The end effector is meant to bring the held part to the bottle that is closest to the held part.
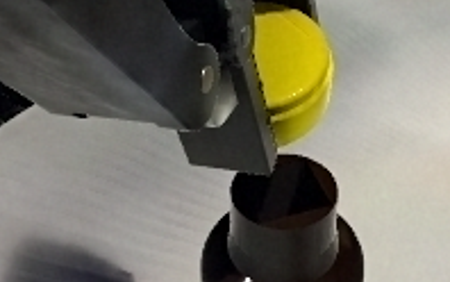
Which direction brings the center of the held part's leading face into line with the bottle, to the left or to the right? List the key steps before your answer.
Bottom at (255,89), bottle at (284,188)
Gap along the axis ≈ 34.2 mm
Pushed straight on, it lands at (255,191)
Its miss has a component of 28.6 px to the left
Scale that way ≈ 3.47 px/mm
Offset = 28.6 / 3.47 = 8.2 mm
=> Right

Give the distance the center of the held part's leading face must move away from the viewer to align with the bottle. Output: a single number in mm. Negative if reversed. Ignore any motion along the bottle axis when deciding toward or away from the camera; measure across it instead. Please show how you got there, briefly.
Bottom at (255,89), bottle at (284,188)
Gap along the axis ≈ 34.2 mm
Pushed straight on, it lands at (255,191)
Its miss has a component of 3.2 px toward the viewer
Scale that way ≈ 2.45 px/mm
Offset = 3.2 / 2.45 = 1.3 mm
=> 1.3

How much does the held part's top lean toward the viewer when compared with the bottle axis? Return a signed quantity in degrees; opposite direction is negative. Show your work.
If it were straight, the held part would be seen about 57° from end-on
It's seen about 42° from end-on
Its top leans 57 - 42 = 15° toward the viewer, so its bottom points away from the viewer
=> 15

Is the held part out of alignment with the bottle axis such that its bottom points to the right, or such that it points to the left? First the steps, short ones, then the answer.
Bottom at (255,89)
10 mm back along its center line: (254,62)
If it were straight, that would be at (256,56)
The difference has a component of 1.2 px to the left
At about 3.85 px/mm, that's 1.2 / 3.85 = 0.3 mm
Its top leans asin(0.3 / 10) = 2° that way, so its bottom points to the right
=> Right
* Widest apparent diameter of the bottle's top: 108 px
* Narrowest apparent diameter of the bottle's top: 76 px
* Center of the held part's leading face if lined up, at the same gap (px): (286,86)
